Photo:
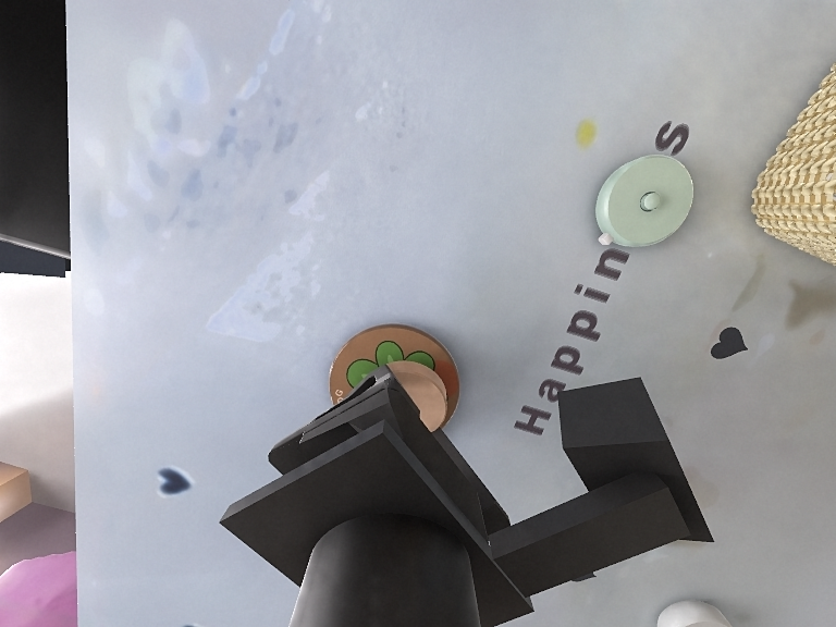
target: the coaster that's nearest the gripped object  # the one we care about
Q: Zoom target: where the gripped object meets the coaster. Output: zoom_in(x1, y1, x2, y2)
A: zoom_in(290, 210, 570, 490)
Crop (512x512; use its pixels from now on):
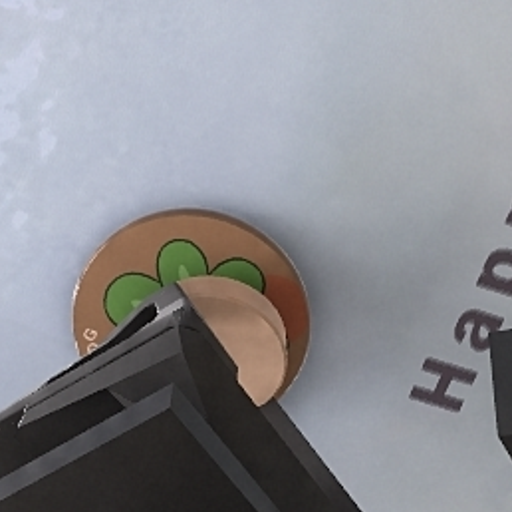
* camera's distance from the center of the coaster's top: 21.0 cm
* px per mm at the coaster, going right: 2.5
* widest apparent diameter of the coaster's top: 241 px
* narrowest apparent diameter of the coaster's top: 216 px
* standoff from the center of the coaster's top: 6 mm

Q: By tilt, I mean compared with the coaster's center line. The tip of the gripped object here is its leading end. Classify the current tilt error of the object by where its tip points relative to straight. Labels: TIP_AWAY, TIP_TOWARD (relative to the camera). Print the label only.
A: TIP_TOWARD
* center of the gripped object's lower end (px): [213, 337]
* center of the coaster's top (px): [189, 329]

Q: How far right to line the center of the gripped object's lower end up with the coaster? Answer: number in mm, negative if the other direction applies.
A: -10

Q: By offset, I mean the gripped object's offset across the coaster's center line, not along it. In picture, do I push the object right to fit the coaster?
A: No
